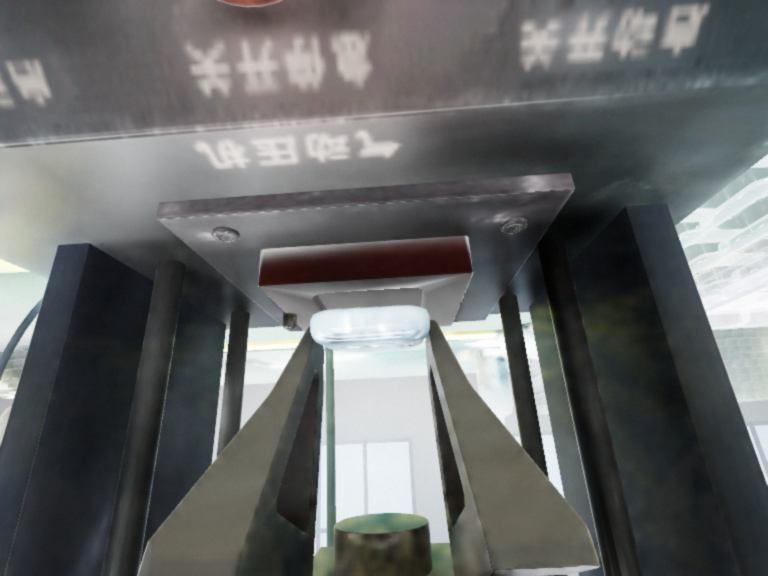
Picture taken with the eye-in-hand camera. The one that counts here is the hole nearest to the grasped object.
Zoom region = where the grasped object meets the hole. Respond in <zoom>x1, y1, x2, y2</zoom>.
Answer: <zoom>220, 90, 590, 460</zoom>
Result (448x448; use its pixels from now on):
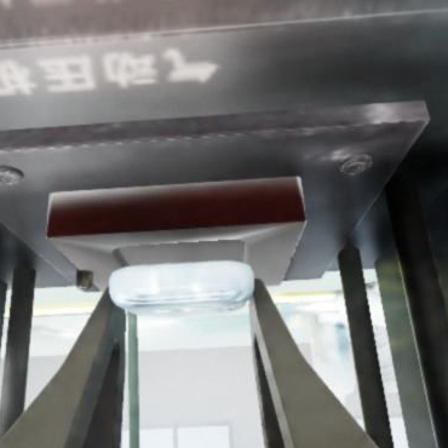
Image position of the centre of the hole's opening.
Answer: [185, 266]
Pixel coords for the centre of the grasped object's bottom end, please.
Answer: [184, 275]
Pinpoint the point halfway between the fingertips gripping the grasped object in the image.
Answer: [185, 292]
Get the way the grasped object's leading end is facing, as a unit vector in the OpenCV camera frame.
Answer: [-0.05, -0.97, 0.24]
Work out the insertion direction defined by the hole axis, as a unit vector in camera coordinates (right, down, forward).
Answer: [-0.04, -0.93, 0.35]
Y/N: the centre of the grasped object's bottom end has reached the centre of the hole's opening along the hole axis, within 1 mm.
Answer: No
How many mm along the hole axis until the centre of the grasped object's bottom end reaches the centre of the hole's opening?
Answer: 13.5 mm
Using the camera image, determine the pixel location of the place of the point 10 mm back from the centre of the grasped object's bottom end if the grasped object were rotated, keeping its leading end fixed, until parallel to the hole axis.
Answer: [185, 308]
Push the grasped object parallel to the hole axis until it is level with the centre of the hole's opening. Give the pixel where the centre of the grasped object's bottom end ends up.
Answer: [182, 233]
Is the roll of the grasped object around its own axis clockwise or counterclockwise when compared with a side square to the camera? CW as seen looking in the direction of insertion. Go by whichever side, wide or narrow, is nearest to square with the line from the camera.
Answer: Counterclockwise
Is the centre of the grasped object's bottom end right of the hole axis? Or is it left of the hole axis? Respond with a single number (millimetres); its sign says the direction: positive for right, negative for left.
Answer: -0.4
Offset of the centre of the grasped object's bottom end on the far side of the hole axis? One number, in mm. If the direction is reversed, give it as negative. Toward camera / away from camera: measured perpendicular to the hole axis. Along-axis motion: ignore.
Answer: -33.6
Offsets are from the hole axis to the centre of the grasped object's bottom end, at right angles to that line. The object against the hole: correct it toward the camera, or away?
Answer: away
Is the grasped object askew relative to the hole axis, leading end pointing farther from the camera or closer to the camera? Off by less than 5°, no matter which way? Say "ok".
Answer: Closer
